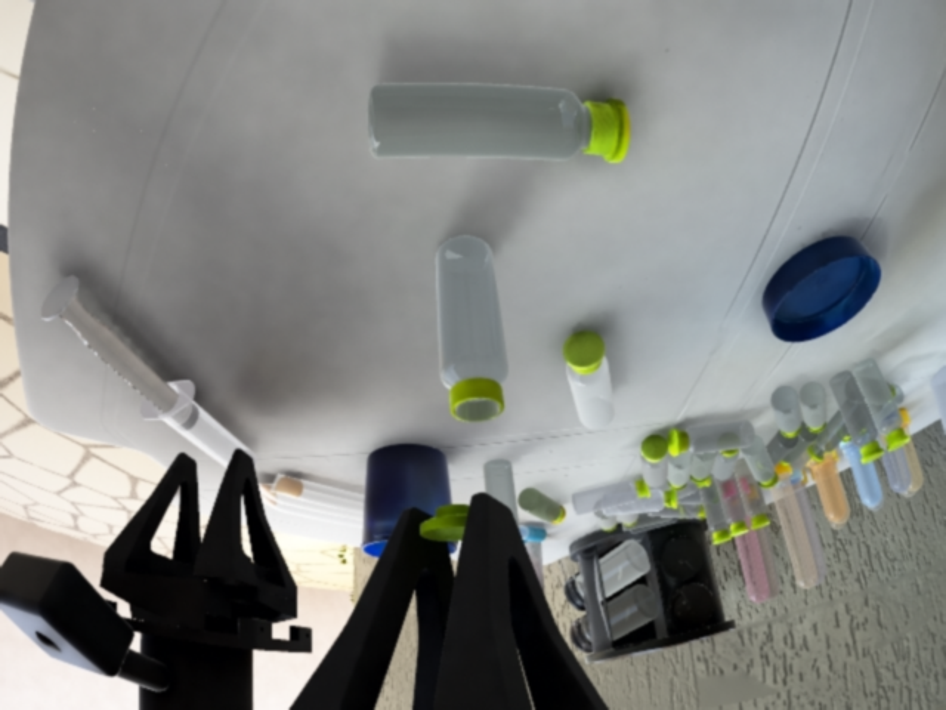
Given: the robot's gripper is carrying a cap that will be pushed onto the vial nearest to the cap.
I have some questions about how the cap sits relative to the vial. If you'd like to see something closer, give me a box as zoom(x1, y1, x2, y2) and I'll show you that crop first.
zoom(360, 390, 550, 580)
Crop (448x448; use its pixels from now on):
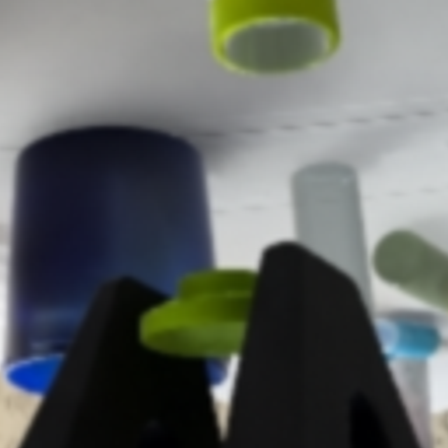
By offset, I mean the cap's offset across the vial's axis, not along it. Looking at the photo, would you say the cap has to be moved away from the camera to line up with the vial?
No
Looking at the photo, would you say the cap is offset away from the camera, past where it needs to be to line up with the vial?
Yes
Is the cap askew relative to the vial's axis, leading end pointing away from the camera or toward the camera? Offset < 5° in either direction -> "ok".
ok
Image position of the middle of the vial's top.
(277,47)
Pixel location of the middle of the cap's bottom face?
(223,280)
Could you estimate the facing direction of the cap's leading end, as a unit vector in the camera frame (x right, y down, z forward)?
[-0.07, -0.84, 0.54]
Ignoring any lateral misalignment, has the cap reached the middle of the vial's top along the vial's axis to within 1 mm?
no
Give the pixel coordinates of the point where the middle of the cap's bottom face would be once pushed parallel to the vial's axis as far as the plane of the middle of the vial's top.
(210,67)
